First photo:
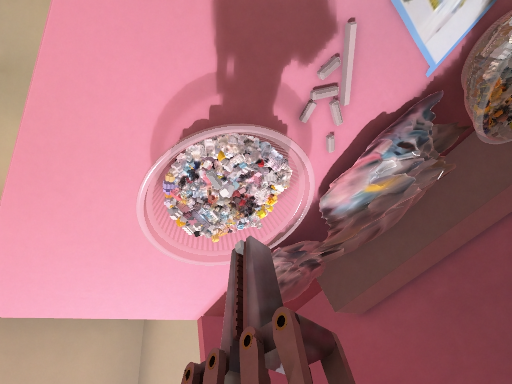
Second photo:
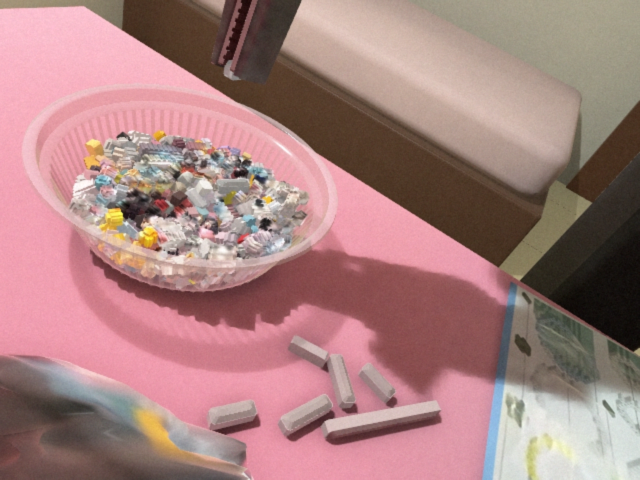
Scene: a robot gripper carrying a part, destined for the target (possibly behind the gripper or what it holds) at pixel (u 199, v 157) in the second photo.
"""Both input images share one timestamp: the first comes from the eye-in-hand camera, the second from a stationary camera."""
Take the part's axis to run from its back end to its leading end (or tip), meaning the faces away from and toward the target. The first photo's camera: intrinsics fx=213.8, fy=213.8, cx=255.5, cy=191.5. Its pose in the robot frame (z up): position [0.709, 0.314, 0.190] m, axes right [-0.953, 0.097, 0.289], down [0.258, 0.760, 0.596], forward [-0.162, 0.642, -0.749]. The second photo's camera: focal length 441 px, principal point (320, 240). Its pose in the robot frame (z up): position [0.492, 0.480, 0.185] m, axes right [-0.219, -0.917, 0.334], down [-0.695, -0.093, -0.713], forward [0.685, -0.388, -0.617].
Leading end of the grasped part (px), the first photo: (247, 246)
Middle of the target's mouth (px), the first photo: (235, 211)
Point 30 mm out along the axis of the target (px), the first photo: (243, 236)
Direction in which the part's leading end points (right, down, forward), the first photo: [-0.19, -0.63, 0.75]
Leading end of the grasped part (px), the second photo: (241, 76)
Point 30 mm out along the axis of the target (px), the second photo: (209, 107)
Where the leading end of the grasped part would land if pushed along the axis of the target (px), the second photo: (221, 160)
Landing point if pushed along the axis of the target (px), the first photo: (232, 202)
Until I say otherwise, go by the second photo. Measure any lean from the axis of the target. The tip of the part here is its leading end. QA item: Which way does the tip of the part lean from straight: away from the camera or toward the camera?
The tip leans 5° toward the camera.
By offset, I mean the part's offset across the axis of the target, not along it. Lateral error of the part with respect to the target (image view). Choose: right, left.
Right
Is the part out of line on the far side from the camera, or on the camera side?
On the far side from the camera, 2.6 mm.
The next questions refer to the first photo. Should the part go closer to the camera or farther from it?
Farther
